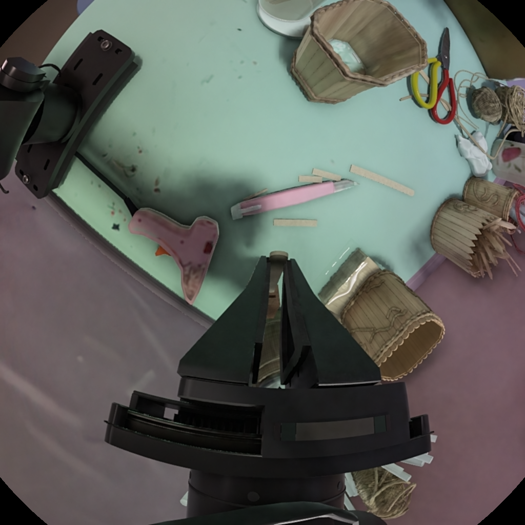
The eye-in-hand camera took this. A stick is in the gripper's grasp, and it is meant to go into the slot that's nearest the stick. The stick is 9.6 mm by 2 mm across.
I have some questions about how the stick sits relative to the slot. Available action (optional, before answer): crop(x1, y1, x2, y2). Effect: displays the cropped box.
crop(210, 240, 310, 340)
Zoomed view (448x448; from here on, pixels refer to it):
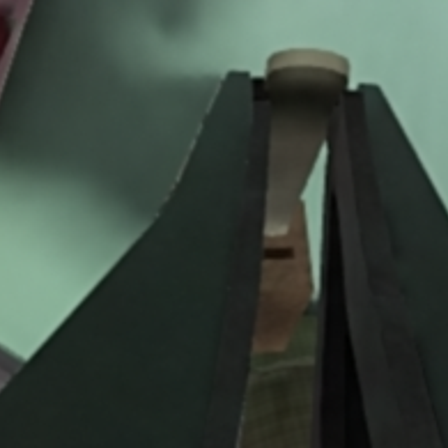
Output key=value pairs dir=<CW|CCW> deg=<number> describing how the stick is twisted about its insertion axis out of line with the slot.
dir=CW deg=7
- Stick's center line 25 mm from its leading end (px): [269, 208]
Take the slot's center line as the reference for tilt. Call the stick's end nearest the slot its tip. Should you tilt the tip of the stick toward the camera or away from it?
toward
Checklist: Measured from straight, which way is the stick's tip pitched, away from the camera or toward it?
The tip is pitched 15° away from the camera.
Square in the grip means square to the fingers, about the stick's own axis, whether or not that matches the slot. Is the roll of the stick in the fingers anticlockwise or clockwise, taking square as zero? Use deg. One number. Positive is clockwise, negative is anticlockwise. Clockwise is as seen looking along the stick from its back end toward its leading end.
0
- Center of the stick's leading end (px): [262, 230]
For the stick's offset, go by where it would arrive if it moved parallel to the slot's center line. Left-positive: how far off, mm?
3.7 mm
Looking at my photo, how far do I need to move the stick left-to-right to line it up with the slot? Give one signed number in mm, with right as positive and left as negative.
+3.7 mm
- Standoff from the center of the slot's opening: 22.1 mm
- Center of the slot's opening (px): [272, 253]
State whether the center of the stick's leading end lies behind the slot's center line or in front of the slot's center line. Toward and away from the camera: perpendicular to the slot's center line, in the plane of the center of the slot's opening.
In front
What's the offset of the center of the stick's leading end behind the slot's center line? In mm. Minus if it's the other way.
-5.8
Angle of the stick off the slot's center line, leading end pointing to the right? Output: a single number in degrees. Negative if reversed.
0
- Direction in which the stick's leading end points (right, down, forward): [-0.02, 0.29, 0.96]
